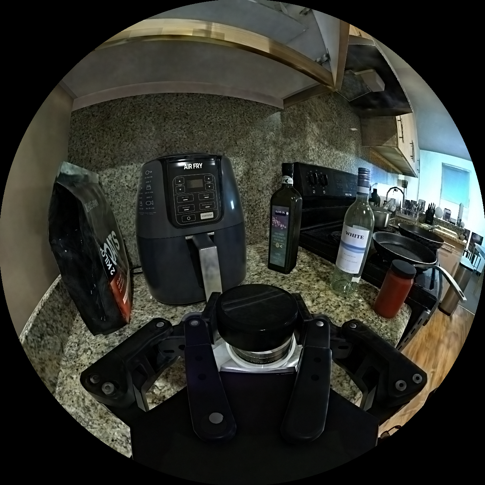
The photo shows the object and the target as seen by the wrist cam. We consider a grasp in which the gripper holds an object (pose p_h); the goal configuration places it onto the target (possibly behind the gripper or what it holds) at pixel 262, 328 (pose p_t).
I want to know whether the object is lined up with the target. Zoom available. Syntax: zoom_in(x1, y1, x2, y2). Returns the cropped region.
zoom_in(180, 270, 310, 400)
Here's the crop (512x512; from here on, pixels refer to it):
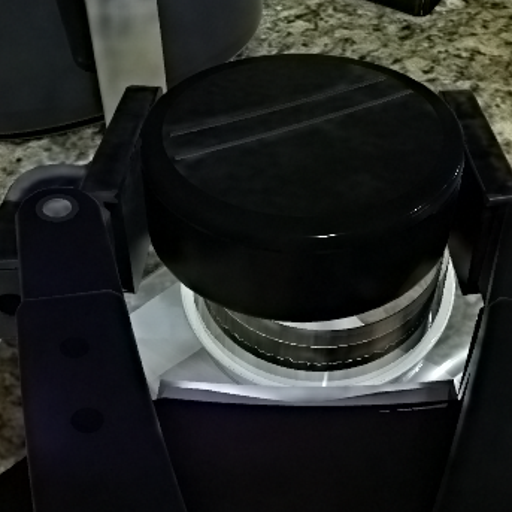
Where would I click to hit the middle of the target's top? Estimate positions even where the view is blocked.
(323, 228)
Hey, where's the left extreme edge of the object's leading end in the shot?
(151, 197)
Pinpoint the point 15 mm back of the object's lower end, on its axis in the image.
(302, 145)
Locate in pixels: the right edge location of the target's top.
(452, 230)
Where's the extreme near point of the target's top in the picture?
(316, 338)
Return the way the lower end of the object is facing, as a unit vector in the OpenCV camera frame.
[0.01, 0.97, 0.24]
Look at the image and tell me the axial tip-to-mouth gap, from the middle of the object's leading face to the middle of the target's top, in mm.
5.4 mm
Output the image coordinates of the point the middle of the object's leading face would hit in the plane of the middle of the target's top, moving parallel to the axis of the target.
(298, 229)
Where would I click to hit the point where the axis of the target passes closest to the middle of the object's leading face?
(325, 209)
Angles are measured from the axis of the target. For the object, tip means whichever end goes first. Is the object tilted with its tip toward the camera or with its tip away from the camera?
It's tilted 7.8° with its tip toward the camera.
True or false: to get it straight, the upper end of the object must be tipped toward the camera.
True
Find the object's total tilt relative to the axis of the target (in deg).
7.9 degrees
